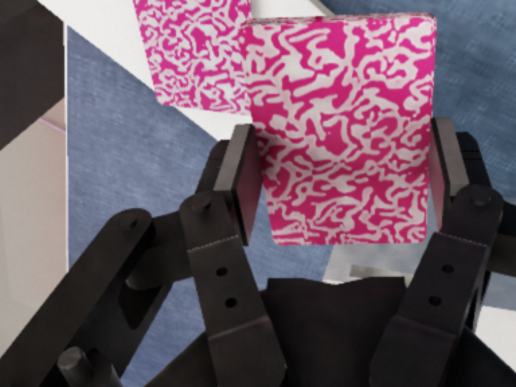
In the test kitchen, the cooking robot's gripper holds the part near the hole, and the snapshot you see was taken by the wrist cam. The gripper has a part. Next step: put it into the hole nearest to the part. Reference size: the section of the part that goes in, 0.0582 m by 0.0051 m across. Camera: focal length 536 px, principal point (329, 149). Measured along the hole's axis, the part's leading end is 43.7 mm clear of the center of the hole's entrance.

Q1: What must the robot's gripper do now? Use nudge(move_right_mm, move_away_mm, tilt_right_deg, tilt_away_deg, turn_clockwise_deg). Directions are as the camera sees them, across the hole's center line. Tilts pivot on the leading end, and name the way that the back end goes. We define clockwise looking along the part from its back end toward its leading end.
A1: nudge(27.0, 17.4, 0, -4, 12)

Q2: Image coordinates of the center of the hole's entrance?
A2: (414, 280)

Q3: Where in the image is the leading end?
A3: (349, 241)

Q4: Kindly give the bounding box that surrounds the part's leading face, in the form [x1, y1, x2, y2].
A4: [276, 236, 424, 246]

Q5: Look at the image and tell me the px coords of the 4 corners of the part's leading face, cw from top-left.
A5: (277, 237), (422, 236), (424, 244), (276, 246)

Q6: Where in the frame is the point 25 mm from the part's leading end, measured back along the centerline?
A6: (345, 189)

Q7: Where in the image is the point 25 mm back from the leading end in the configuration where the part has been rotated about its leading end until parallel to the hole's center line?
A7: (346, 192)
